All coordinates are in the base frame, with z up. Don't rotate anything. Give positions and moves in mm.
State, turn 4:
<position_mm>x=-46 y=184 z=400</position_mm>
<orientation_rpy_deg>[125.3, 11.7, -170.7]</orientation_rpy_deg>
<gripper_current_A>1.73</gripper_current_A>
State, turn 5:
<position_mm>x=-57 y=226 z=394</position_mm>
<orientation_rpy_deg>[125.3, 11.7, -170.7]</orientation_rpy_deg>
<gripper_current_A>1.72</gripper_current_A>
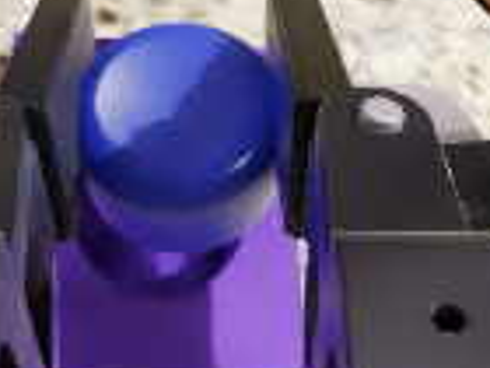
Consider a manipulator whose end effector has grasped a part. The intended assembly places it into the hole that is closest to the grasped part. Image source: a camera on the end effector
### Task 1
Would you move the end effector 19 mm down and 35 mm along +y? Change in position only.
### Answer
x=0 y=35 z=-19
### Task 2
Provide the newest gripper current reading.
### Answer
1.72 A
